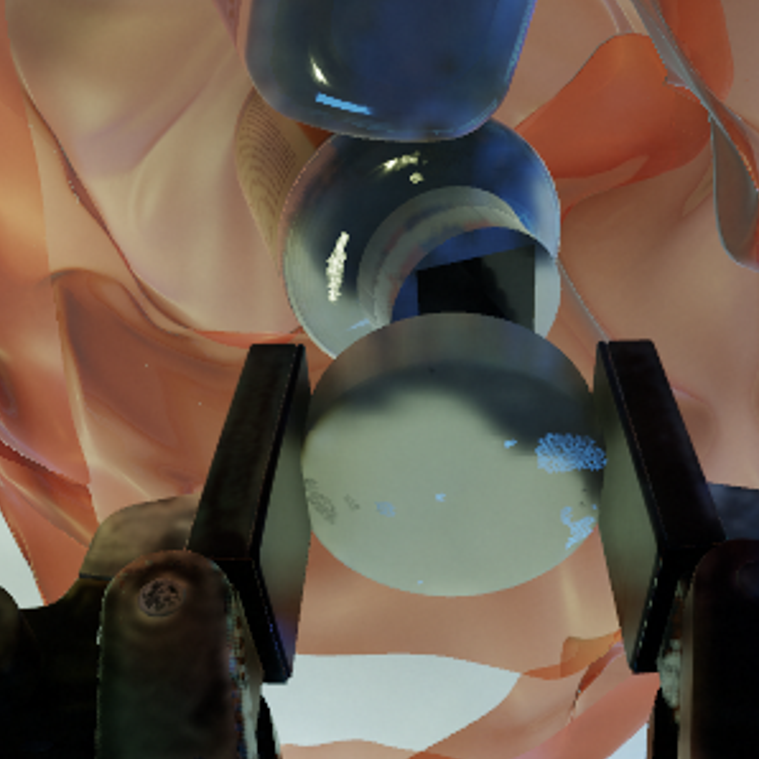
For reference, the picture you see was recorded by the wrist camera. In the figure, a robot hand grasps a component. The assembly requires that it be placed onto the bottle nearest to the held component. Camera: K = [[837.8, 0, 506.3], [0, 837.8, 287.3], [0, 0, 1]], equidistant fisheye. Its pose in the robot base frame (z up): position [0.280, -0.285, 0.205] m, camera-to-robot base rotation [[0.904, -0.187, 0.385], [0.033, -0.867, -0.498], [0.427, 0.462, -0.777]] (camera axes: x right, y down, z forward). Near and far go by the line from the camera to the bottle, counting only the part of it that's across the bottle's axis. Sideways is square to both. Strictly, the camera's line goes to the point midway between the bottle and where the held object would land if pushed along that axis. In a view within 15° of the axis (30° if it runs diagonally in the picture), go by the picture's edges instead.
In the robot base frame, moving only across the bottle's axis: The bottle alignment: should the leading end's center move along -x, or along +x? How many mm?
16.5 mm +x

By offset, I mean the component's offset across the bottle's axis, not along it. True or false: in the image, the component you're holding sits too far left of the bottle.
True

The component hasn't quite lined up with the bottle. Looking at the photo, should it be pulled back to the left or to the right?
It should be pulled back to the right.

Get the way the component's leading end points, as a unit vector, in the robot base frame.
[0.36, -0.03, -0.93]

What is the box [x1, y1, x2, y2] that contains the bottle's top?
[389, 226, 560, 388]

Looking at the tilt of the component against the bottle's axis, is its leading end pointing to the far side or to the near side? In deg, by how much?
12° to the far side

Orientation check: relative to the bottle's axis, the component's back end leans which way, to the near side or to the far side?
Near side

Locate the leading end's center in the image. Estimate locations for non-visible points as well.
(451, 439)

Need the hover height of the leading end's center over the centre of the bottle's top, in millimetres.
28.5

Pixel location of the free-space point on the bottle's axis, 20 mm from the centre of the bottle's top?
(532, 377)

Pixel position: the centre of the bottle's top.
(478, 312)

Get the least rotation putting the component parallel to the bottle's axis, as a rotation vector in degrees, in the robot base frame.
[2, 21, 0]

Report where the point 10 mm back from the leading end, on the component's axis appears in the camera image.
(453, 489)

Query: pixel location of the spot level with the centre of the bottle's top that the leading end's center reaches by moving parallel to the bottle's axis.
(384, 332)

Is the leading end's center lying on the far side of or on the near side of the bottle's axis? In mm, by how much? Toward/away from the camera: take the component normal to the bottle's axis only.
7.9 mm to the near side

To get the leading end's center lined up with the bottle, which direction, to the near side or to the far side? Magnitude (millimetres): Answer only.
7.9 mm to the far side

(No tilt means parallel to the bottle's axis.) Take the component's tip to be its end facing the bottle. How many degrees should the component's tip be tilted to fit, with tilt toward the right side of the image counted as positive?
-17°

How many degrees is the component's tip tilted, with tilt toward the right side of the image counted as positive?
17°

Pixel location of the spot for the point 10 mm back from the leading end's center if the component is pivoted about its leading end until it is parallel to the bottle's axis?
(481, 486)
